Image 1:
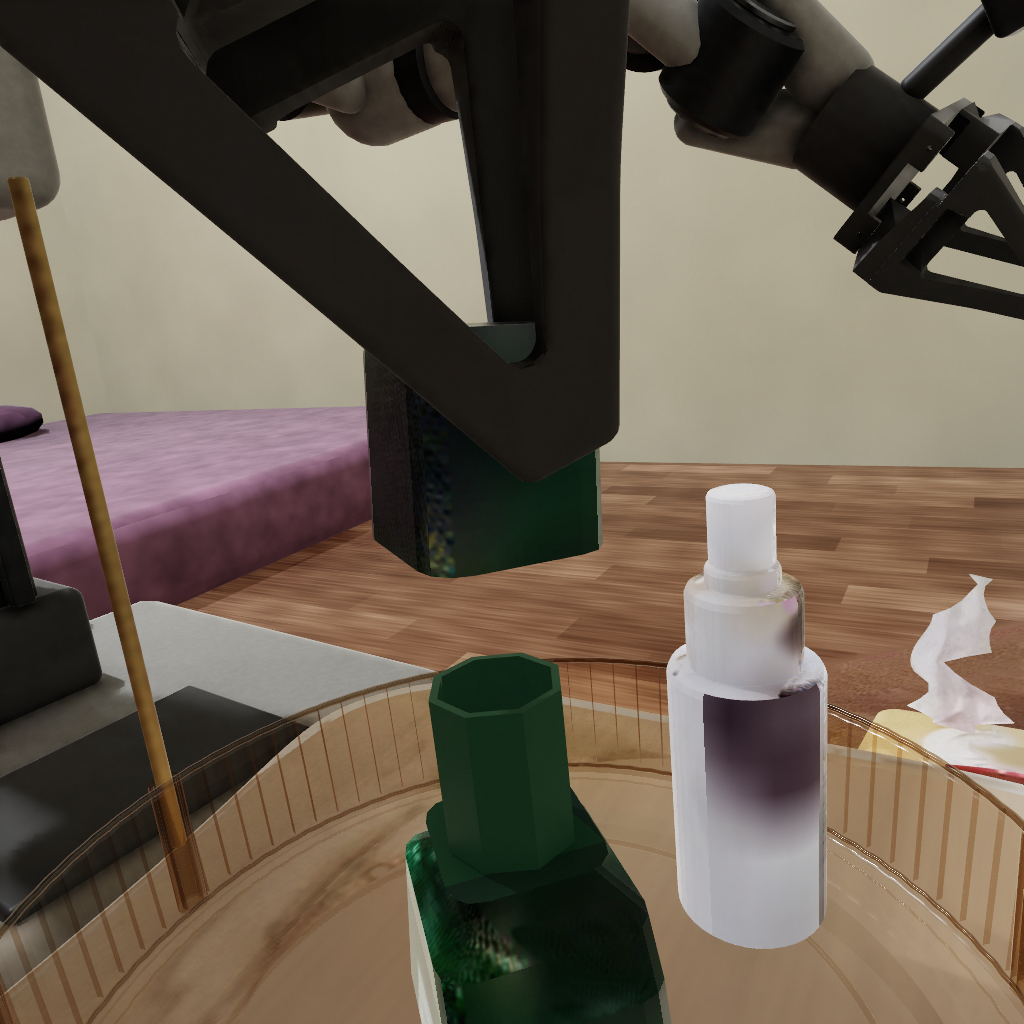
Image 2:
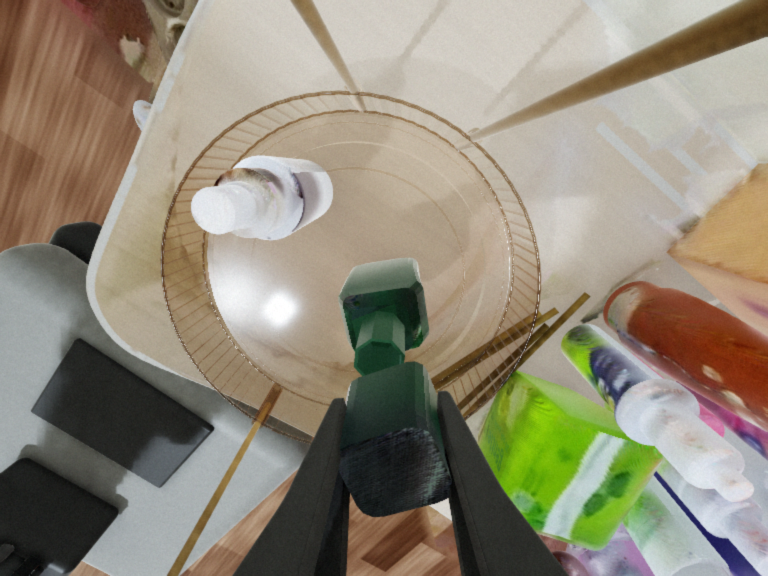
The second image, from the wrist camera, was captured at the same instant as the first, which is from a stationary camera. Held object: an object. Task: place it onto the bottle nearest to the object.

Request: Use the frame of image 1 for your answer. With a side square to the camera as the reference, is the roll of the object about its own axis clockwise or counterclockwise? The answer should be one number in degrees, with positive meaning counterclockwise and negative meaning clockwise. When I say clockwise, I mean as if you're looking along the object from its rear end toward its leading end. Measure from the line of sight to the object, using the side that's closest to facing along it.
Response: 25.3
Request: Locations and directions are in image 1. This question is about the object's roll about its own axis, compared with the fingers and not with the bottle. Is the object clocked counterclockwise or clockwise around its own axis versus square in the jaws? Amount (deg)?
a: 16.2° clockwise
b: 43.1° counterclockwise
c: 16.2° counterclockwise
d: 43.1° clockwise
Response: c
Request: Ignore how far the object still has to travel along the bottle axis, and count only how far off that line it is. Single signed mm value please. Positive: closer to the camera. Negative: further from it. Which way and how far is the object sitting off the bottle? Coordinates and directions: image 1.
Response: 8.0
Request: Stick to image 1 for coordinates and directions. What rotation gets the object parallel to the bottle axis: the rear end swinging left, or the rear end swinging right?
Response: left
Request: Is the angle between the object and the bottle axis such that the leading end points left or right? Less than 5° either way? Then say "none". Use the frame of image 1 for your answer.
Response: none
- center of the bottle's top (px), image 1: (495, 682)
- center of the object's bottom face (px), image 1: (483, 539)
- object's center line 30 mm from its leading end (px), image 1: (475, 339)
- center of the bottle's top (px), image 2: (379, 361)
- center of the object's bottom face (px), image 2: (396, 403)
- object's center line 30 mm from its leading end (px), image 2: (394, 468)
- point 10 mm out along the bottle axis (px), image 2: (377, 374)
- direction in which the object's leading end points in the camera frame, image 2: [0.05, -0.27, 0.96]
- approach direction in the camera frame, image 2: [0.05, -0.34, 0.94]
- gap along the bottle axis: 0.0282 m
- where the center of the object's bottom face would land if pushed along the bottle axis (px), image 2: (397, 360)
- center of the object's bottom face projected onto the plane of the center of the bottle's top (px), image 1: (502, 704)
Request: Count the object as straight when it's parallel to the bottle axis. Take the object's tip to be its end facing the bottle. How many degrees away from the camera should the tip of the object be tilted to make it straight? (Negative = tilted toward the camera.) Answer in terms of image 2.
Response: -4.0°
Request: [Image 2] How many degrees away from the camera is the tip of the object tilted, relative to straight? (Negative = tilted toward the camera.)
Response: 4.0°
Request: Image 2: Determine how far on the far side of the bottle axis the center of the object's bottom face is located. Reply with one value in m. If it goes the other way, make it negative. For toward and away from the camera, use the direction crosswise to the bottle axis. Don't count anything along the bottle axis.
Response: -0.0008
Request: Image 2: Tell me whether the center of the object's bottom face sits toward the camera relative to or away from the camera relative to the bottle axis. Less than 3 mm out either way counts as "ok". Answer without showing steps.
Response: ok
